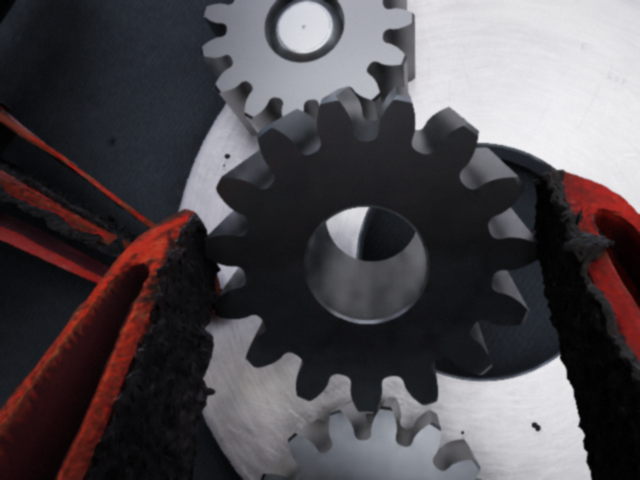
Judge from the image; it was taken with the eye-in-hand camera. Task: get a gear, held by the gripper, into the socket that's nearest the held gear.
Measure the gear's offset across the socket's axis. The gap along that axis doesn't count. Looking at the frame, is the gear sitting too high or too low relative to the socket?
Too high

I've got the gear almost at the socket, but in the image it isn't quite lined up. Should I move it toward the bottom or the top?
bottom

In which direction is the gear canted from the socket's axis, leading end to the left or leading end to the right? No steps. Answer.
Left

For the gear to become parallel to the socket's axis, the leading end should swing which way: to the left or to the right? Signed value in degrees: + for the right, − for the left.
1.8

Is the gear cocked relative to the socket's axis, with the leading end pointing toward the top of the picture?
Yes

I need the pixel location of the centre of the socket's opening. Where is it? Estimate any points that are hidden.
(476, 257)

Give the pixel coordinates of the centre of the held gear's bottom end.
(371, 216)

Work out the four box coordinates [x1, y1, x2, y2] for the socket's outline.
[360, 146, 600, 377]

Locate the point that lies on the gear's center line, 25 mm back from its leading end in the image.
(366, 265)

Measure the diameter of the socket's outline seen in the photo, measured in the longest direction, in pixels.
244 px

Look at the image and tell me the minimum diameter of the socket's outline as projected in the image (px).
231 px

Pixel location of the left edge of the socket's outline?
(357, 260)

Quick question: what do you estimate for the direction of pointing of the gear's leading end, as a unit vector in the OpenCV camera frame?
[0.11, -0.28, 0.95]

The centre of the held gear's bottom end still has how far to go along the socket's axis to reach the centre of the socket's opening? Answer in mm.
Hard to tell when looking along the axis: roughly 32 to 46 mm. A look from the side would settle it.

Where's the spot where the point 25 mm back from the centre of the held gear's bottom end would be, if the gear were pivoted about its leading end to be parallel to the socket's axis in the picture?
(357, 174)

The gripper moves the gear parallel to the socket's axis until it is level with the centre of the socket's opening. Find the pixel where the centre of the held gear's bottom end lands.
(383, 251)
